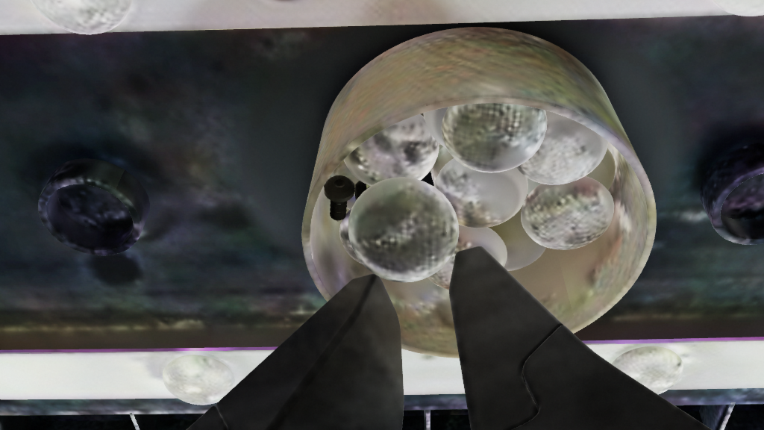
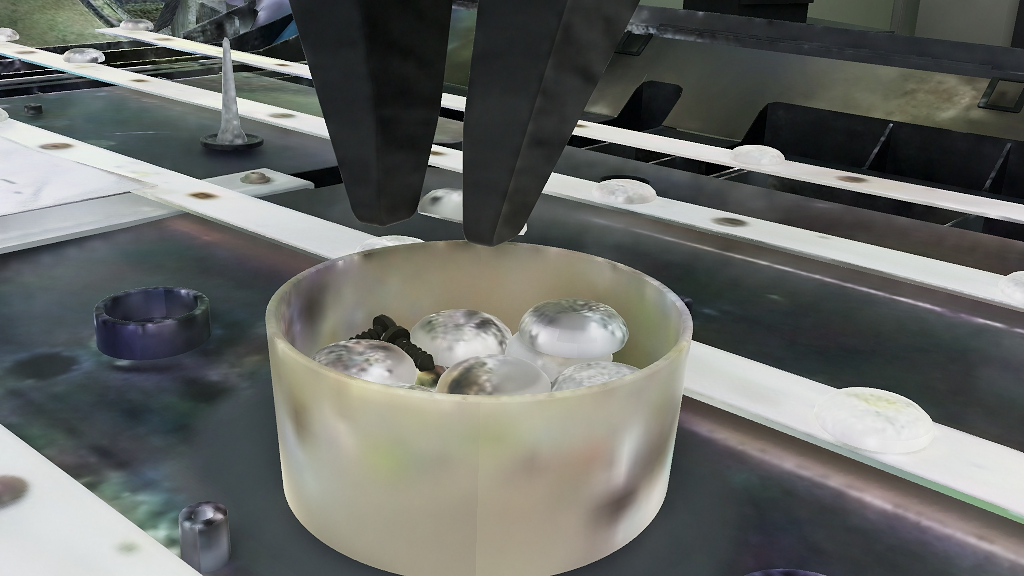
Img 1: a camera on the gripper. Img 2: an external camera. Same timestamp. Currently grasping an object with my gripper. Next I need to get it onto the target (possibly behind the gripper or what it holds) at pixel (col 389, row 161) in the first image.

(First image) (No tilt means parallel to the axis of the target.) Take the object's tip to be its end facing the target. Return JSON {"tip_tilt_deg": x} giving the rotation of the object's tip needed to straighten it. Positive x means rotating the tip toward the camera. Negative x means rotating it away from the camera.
{"tip_tilt_deg": 21}
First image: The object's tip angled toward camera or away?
away
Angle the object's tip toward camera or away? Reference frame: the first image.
toward
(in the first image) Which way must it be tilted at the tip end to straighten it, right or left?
left
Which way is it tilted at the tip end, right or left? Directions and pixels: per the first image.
right
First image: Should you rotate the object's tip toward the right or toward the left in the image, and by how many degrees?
Toward the left, 5°
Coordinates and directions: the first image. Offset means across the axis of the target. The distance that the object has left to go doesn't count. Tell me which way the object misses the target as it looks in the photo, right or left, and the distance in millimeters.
Right, 2.1 millimeters
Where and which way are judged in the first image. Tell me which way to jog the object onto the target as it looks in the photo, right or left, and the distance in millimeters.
Left, 2.1 millimeters
